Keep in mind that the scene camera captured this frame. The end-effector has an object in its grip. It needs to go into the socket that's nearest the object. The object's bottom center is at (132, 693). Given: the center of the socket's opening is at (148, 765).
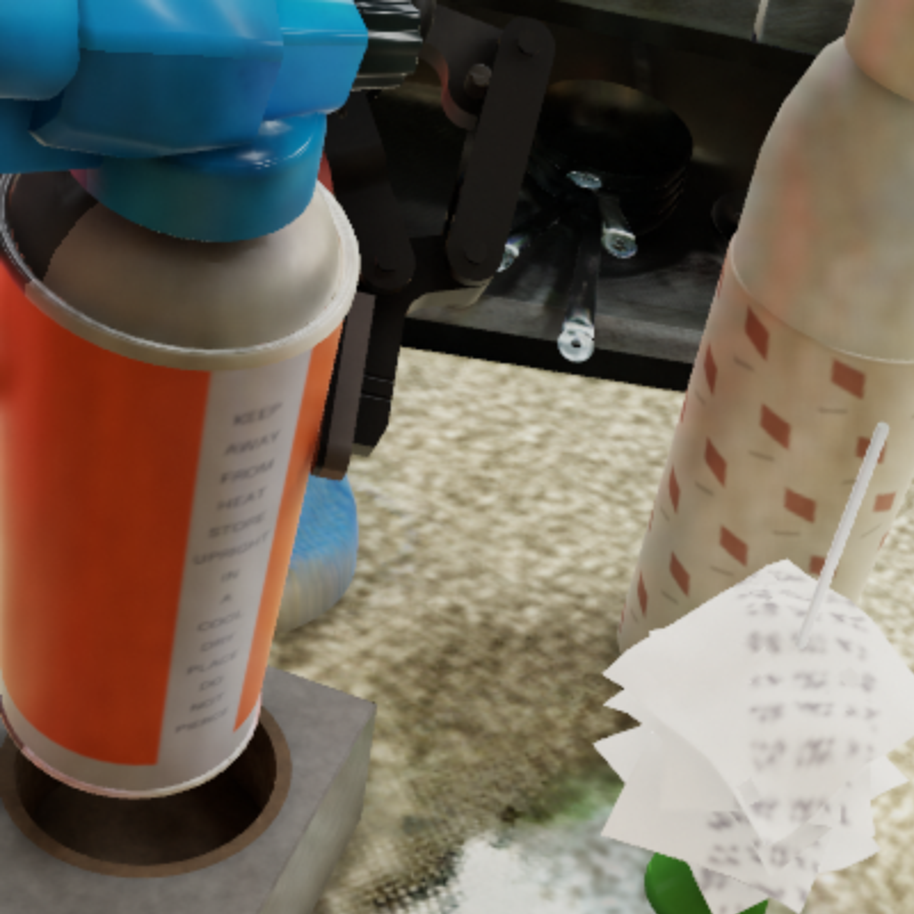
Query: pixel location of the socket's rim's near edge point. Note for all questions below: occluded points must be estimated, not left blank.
(151, 865)

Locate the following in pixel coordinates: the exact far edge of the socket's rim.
(146, 674)

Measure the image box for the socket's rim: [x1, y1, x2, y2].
[14, 674, 276, 865]

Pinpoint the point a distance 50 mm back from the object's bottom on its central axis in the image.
(144, 580)

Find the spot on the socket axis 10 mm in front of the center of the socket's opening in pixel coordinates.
(148, 741)

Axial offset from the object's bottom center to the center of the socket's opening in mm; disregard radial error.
16.2 mm

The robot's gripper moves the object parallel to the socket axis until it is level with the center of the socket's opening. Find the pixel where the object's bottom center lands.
(133, 732)

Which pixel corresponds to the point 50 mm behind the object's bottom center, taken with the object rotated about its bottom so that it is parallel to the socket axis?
(128, 556)

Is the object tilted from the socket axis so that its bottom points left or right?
left

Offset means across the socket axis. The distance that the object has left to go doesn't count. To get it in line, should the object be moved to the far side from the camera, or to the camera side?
To the camera side, 11.7 mm.

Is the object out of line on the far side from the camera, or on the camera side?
On the far side from the camera, 11.7 mm.

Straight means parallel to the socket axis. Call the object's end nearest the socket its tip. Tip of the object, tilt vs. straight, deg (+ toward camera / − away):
-9°

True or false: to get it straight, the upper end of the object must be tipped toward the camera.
False
